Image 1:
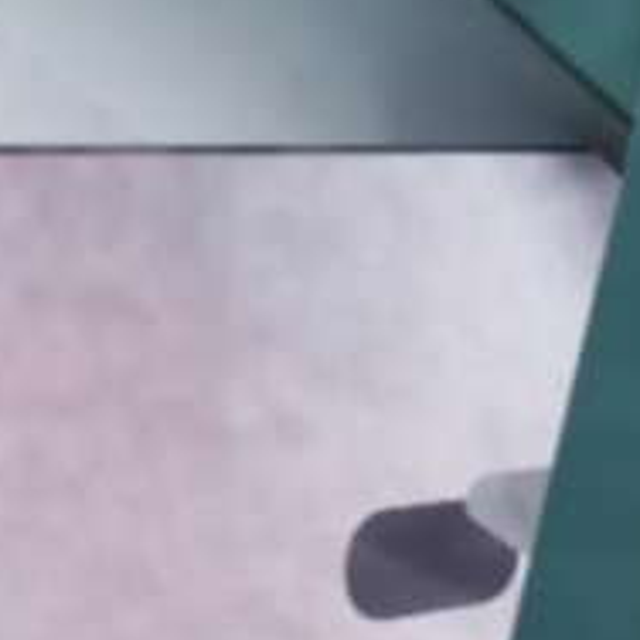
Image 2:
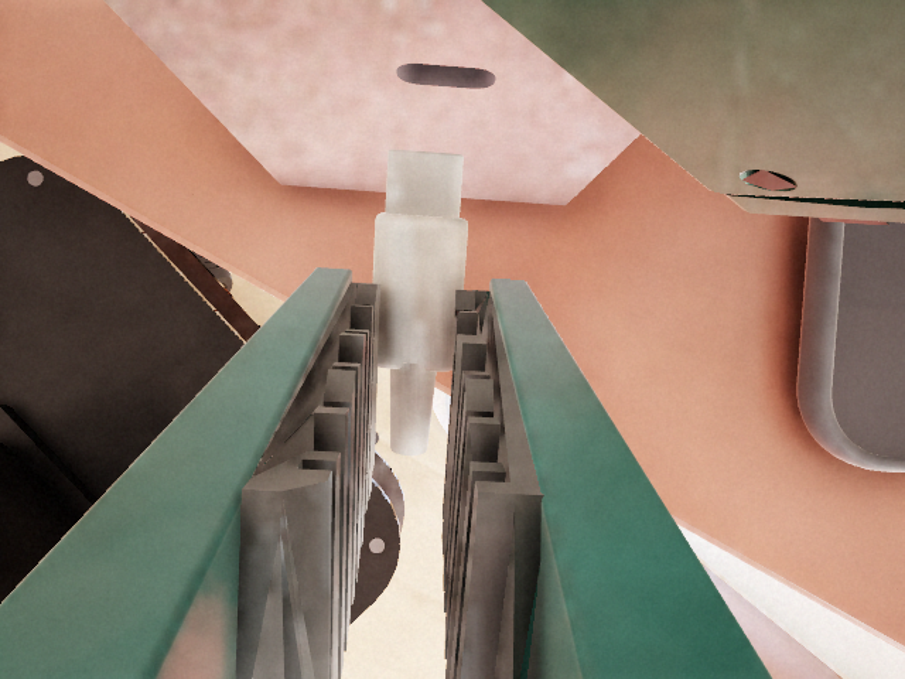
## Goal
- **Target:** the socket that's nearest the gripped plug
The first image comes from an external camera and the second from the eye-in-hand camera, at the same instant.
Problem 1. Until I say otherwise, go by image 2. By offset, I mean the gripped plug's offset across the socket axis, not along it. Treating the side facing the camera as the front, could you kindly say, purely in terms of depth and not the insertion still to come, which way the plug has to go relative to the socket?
Toward the back
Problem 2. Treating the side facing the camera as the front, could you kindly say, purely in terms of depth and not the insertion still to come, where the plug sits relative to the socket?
In front of it
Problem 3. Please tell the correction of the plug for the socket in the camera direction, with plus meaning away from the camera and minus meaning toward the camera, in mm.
+6.3 mm
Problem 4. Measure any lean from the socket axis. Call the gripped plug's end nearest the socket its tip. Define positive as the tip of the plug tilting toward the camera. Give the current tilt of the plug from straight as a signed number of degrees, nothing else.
12
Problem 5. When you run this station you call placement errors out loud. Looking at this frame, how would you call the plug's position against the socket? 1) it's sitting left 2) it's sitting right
1
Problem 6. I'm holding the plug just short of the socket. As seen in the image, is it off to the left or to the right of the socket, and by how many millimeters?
To the left, 1.7 mm
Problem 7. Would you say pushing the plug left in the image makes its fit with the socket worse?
Yes
